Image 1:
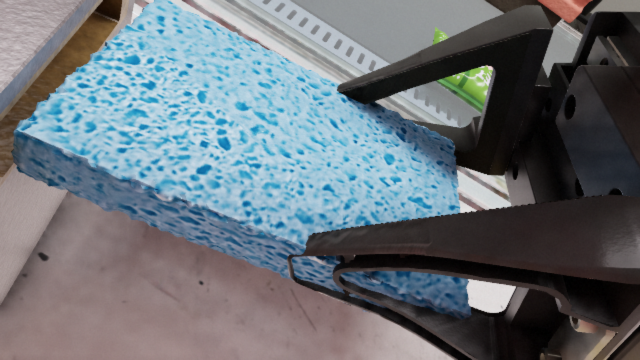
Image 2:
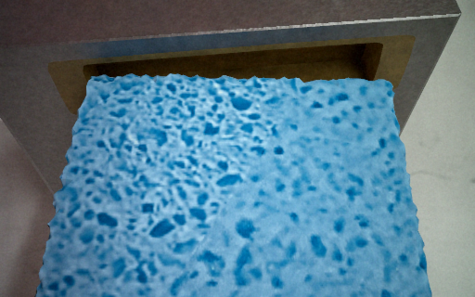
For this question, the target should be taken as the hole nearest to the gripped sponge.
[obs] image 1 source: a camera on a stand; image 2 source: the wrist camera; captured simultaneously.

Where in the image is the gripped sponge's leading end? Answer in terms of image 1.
x=95, y=67
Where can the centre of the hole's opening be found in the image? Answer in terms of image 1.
x=73, y=60
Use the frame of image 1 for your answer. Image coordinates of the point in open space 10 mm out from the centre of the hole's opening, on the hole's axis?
x=109, y=74
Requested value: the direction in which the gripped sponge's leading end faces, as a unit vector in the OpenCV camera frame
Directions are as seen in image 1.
[-0.90, -0.40, -0.19]
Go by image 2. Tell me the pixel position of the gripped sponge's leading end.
x=240, y=93
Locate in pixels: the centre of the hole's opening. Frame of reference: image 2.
x=236, y=76
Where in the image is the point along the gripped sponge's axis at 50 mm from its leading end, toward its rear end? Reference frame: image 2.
x=237, y=279
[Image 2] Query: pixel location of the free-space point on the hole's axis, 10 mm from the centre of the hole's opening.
x=240, y=106
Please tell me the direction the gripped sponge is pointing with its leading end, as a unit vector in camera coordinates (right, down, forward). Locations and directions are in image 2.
[0.02, -0.83, 0.55]
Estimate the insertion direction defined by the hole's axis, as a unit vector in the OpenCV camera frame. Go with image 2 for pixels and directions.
[-0.10, -0.84, 0.53]
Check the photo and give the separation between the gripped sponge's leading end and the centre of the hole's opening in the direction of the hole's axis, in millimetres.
6 mm
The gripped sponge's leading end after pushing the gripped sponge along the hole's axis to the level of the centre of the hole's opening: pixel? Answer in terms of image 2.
x=238, y=76
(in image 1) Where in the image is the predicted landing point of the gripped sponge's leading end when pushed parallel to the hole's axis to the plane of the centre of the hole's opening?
x=74, y=59
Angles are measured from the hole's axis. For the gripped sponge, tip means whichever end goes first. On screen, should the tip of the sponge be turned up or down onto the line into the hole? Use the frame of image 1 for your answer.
down
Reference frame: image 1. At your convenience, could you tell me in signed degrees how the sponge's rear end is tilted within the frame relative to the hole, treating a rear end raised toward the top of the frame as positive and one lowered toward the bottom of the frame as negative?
-3°
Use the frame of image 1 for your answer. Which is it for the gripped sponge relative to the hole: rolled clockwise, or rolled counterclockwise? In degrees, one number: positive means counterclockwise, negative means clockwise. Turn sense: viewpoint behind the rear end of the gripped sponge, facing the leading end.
0
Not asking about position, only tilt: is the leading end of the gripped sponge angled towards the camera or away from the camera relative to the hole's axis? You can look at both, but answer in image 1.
away
